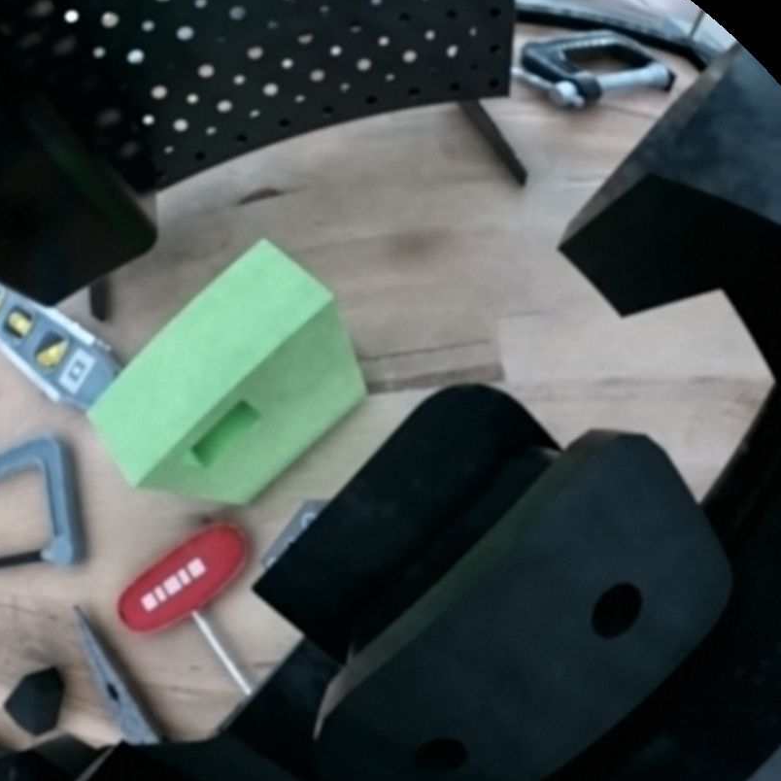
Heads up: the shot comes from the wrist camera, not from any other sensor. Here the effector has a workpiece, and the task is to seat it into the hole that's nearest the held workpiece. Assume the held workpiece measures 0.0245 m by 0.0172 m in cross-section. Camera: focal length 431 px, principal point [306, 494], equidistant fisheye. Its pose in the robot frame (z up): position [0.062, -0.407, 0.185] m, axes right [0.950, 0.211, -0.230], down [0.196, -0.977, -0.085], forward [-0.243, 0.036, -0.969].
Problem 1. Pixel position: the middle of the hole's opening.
[222, 436]
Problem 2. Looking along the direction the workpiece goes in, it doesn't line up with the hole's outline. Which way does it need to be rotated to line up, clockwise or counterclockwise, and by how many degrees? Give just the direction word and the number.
clockwise 20
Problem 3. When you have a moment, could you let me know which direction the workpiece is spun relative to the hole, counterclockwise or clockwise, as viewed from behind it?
Counterclockwise
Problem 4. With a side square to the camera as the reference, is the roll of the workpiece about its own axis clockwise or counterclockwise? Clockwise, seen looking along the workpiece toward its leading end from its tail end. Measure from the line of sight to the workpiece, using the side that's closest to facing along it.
Counterclockwise
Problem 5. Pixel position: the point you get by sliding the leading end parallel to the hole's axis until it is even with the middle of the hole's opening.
[223, 435]
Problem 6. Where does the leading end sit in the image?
[299, 528]
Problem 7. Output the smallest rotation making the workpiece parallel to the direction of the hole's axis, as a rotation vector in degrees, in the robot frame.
[7, 9, -2]
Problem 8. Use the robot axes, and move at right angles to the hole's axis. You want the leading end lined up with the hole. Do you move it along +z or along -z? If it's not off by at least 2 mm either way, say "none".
none
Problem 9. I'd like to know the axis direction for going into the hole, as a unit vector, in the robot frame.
[-0.80, 0.60, 0.00]
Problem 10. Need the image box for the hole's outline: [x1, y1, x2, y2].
[177, 398, 263, 469]
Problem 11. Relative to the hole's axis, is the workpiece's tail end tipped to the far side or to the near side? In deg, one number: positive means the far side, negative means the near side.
-12
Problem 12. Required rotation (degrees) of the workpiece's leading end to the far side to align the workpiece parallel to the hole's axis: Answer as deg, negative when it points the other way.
-12
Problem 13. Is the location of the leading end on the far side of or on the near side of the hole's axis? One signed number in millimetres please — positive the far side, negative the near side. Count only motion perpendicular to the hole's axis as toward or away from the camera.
-0.4
